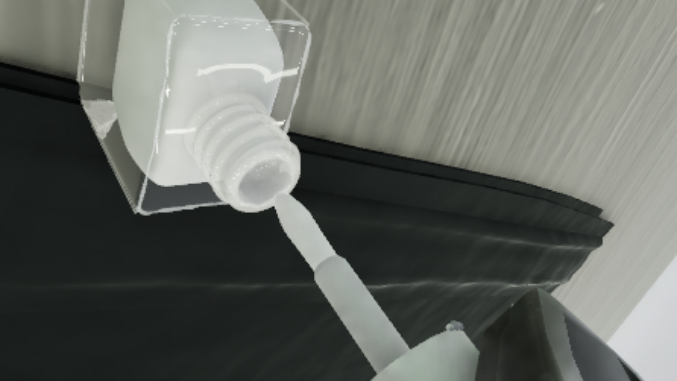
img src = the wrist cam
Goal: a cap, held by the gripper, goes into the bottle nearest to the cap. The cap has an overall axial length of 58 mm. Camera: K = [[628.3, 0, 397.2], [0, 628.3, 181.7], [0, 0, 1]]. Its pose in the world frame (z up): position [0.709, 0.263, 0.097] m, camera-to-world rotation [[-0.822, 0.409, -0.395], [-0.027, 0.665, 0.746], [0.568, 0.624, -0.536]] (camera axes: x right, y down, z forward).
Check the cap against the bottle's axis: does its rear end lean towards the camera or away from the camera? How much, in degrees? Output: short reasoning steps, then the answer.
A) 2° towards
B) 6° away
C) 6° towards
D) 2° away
If it were straight, the cap would be seen about 52° from end-on
It's seen about 58° from end-on
Its rear end leans 58 - 52 = 6° away from the camera, so its leading end points towards the camera
Final answer: B

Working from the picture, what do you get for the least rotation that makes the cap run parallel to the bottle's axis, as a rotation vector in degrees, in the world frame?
[7, 1, 0]

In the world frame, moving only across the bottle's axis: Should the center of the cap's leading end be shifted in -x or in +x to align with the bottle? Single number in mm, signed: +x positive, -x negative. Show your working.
Move right ≈ -0.4 mm, along [-0.96, -0.29, 0.00]
Move away from the camera ≈ -0.3 mm, along [-0.29, 0.96, 0.00]
x: -0.4 × -0.96 + -0.3 × -0.29 = 0.5 mm
Final answer: 0.5
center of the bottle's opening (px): [266, 183]
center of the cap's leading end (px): [279, 197]
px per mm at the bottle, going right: 8.0
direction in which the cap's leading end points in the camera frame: [-0.57, -0.69, 0.44]
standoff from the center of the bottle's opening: 2.9 mm
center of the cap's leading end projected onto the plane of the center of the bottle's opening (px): [269, 182]
